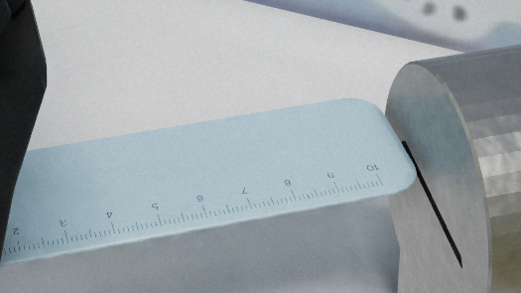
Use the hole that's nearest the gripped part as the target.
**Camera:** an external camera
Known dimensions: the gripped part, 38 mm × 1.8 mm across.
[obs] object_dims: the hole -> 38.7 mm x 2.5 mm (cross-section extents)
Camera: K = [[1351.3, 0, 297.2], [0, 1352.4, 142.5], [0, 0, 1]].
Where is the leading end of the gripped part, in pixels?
[398, 136]

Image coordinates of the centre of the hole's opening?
[431, 199]

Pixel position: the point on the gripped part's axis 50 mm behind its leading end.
[189, 173]

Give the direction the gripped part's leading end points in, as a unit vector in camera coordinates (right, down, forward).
[0.96, -0.17, 0.23]

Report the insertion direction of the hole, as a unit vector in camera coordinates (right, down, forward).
[0.95, -0.16, 0.25]

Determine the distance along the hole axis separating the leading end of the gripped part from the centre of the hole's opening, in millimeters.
1.2 mm

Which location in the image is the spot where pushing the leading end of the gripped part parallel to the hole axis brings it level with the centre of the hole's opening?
[403, 135]

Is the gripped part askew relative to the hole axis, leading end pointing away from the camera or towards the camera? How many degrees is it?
towards, 1 degree

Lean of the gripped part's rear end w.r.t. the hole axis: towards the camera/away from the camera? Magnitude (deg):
away, 1 degree

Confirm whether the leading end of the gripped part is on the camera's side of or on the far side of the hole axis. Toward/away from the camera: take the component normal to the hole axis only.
far side

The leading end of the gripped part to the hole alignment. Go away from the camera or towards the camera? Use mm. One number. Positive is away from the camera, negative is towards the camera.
-11.4

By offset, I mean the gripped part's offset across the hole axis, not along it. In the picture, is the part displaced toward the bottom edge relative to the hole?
No

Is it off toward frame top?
Yes

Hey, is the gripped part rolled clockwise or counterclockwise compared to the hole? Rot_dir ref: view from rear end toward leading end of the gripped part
counterclockwise
